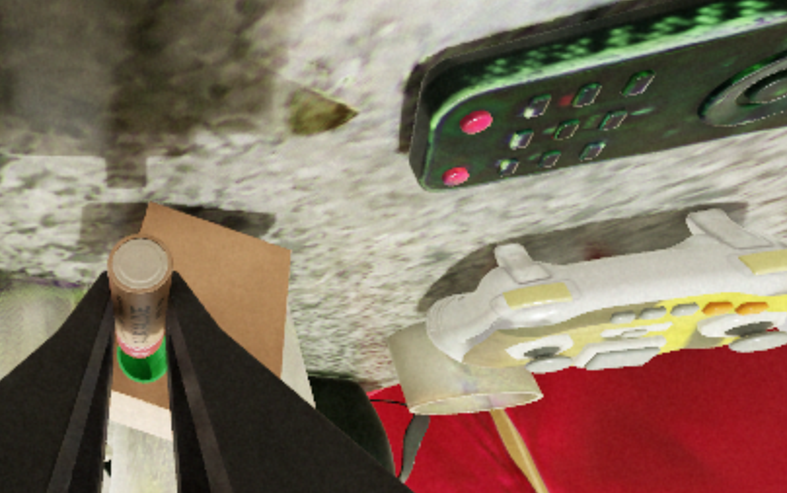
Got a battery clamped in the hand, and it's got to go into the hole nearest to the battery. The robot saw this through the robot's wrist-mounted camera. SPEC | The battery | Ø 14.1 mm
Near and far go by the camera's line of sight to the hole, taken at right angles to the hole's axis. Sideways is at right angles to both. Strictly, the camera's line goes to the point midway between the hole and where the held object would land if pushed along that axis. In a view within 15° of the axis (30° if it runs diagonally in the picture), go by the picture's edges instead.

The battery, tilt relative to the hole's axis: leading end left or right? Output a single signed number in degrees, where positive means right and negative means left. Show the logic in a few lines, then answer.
Leading end at [140, 334]
50 mm back along its center line: [140, 262]
If it were straight, that would be at [178, 263]
The difference has a component of 33.2 px left
At about 4.64 px/mm, that's 33.2 / 4.64 = 7.2 mm
Its tail end leans asin(7.2 / 50) = 8° that way, so its leading end points right
Answer: 8
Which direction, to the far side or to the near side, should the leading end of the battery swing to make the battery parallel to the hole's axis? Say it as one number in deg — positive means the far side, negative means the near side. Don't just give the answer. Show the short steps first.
Leading end at [140, 334]
50 mm back along its center line: [140, 262]
If it were straight, that would be at [178, 263]
The difference has a component of 17.9 px to the near side
At about 4.15 px/mm, that's 17.9 / 4.15 = 4.3 mm
Its tail end leans asin(4.3 / 50) = 5° that way, so its leading end points to the far side
Answer: -5
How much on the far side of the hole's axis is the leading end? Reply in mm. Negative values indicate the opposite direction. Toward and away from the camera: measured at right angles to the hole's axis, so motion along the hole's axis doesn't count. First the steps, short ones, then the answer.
Leading end at [140, 334], hole at [144, 353]
Gap along the axis ≈ 10.5 mm
Pushed straight in, it lands at [134, 344]
Its miss has a component of 1.8 px to the far side
Scale that way ≈ 3.14 px/mm
Offset = 1.8 / 3.14 = 0.6 mm
Answer: 0.6
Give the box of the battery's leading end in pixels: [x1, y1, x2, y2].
[117, 312, 163, 359]
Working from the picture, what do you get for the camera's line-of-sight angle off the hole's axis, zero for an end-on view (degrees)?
18 deg
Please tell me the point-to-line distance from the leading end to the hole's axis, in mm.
4.0 mm
